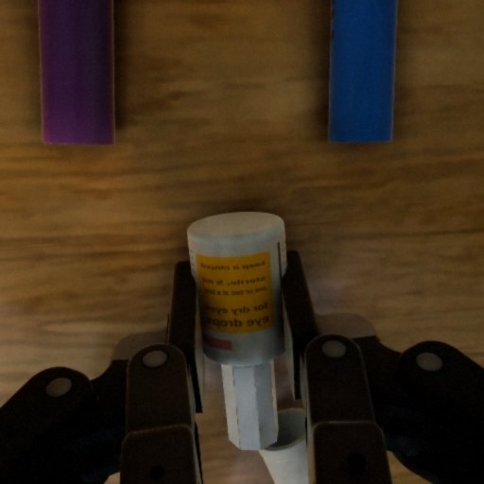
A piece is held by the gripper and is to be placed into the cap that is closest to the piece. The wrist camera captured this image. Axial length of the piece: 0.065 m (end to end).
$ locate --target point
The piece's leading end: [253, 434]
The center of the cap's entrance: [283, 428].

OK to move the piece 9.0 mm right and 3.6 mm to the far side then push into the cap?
Not yet. Tilt the piece's back end 15° left and 3° to the far side, pivoting on its leading end. Then make that move, and guide it straight in.
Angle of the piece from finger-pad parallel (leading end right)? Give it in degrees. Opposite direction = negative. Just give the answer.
0
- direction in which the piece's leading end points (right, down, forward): [0.08, 0.95, 0.29]
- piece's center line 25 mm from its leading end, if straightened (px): [224, 363]
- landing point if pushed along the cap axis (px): [258, 446]
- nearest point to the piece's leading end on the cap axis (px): [278, 416]
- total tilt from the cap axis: 15°
